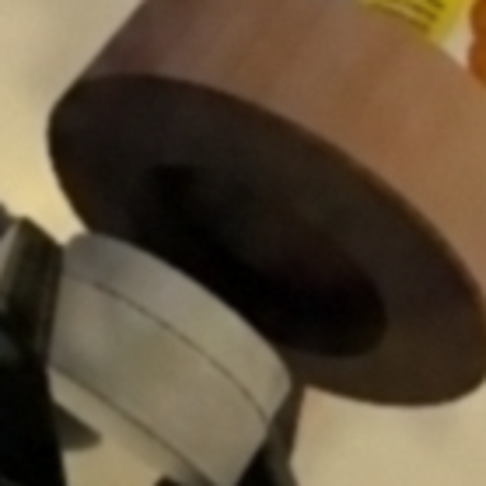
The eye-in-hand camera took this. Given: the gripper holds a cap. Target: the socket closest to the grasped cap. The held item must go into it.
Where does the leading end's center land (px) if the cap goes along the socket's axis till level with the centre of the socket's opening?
[216, 257]

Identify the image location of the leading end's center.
[176, 318]

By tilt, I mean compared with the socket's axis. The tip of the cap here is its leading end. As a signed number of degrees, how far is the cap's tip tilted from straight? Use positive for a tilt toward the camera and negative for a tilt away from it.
+4°

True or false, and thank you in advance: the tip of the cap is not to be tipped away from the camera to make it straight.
False

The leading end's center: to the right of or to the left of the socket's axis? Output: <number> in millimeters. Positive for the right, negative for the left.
-5

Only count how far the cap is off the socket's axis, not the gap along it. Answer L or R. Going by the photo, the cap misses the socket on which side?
L

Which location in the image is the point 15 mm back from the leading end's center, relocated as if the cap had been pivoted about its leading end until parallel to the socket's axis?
[119, 405]

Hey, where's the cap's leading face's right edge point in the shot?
[285, 393]

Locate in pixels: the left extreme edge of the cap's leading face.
[68, 244]

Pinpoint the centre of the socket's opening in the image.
[249, 269]

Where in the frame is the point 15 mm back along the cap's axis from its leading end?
[115, 404]

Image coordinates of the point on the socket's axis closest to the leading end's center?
[209, 332]

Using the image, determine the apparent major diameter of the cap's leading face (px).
266 px

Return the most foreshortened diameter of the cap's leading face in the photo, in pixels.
69 px

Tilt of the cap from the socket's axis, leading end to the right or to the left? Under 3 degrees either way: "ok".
ok

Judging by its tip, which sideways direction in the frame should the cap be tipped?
Left

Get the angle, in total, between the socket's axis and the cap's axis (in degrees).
4 degrees
